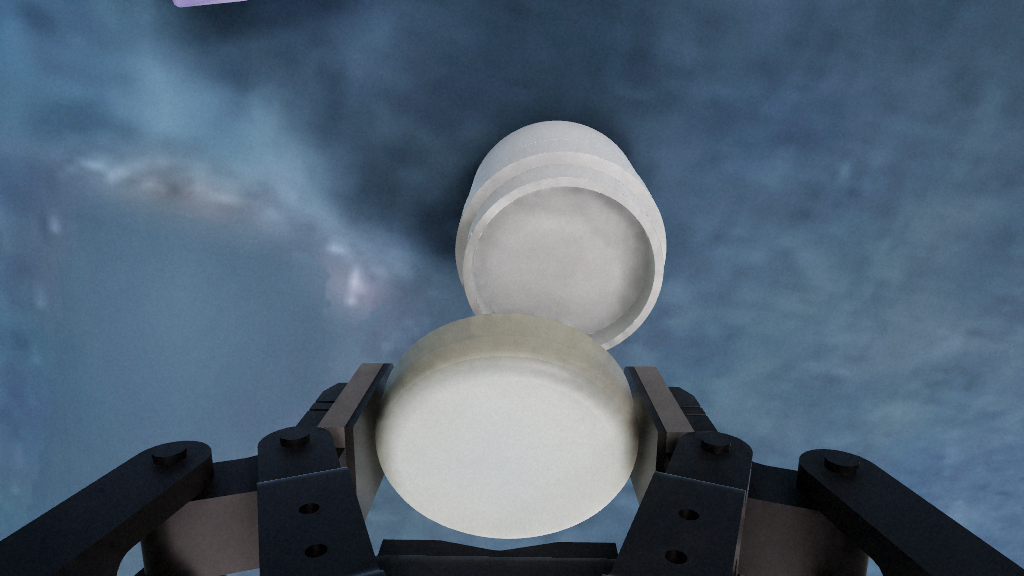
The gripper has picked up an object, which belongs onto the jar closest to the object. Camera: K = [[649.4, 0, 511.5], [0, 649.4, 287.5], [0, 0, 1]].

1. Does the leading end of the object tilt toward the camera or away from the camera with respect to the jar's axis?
Toward

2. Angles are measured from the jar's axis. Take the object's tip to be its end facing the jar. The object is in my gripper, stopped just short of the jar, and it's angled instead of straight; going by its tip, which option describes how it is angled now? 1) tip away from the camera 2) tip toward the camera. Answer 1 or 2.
2

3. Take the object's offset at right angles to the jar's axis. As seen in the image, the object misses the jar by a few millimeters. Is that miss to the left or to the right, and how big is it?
To the left, 12.8 mm

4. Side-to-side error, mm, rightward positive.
-12.8 mm

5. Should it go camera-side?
Yes.

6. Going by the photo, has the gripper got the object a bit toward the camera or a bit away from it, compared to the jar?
A bit away from the camera, 28.2 mm.
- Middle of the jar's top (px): (562, 275)
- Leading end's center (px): (507, 414)
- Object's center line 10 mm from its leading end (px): (506, 447)
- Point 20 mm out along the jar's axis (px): (567, 318)
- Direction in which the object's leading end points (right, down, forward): [0.01, -0.53, 0.85]
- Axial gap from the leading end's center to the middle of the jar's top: 12.1 mm
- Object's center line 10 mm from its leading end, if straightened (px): (506, 444)
